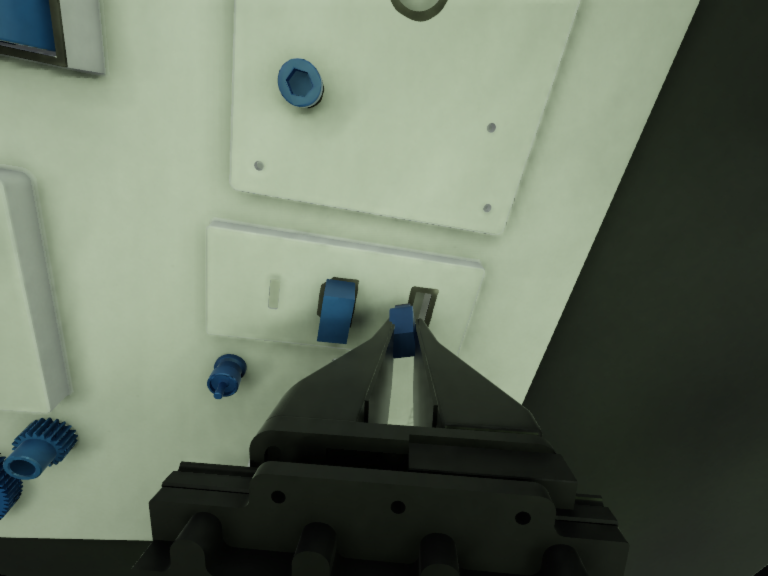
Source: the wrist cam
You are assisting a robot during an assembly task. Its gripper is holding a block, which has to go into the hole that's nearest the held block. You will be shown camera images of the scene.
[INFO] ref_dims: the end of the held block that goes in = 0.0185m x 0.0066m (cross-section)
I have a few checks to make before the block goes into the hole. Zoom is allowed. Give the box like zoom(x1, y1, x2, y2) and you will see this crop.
zoom(360, 270, 490, 400)
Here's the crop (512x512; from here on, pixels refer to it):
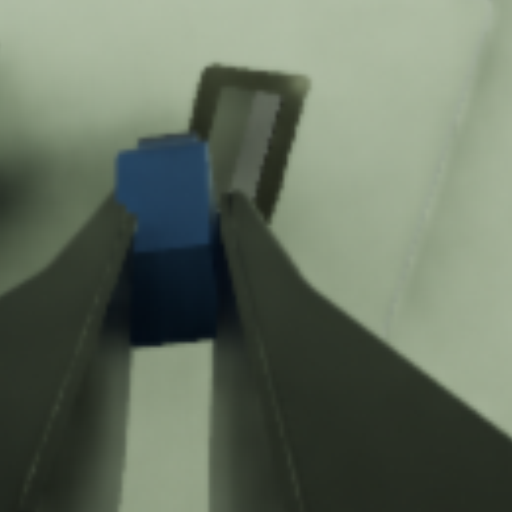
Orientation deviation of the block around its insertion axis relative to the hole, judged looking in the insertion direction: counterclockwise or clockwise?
counterclockwise
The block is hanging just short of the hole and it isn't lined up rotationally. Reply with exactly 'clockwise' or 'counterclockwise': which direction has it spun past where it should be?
counterclockwise
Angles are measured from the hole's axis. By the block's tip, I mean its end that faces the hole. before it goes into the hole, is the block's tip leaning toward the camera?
no
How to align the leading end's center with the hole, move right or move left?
Right
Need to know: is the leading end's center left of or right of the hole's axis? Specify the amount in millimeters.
7.5 mm left
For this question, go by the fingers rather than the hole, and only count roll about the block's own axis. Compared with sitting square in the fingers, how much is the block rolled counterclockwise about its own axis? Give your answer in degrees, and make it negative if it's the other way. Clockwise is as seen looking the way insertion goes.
11
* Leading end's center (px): (179,212)
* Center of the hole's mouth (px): (233,165)
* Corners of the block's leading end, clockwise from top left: (138,138), (197,130), (220,286), (163,292)
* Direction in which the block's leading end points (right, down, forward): [0.09, -0.22, 0.97]
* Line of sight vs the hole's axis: 31°
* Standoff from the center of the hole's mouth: 5.3 mm
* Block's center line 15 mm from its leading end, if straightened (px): (201,286)
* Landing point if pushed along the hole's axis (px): (173,189)
